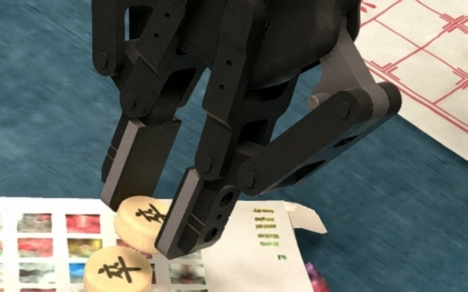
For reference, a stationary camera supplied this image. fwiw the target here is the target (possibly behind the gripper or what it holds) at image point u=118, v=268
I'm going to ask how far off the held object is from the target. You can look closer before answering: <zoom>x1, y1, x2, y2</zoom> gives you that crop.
<zoom>30, 122, 200, 292</zoom>
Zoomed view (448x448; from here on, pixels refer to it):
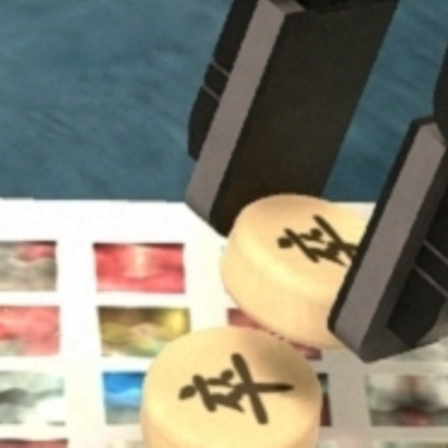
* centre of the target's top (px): (233,385)
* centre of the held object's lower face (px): (301,299)
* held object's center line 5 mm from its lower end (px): (313,271)
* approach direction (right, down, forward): [-0.12, 0.74, 0.67]
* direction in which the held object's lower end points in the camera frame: [-0.36, 0.82, 0.44]
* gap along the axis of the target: 15 mm
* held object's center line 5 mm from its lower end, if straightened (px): (304,274)
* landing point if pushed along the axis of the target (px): (293,374)
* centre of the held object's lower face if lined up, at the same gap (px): (241,310)
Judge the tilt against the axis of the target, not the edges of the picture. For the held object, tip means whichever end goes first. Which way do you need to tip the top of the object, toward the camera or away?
toward
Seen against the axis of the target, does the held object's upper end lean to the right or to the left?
right
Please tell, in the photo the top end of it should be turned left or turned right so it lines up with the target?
left
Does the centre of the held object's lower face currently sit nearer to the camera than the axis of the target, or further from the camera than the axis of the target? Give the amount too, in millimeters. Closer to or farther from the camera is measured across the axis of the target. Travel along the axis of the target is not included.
3 mm further
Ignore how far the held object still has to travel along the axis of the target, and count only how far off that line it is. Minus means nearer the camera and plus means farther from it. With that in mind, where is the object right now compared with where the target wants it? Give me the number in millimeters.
+3 mm
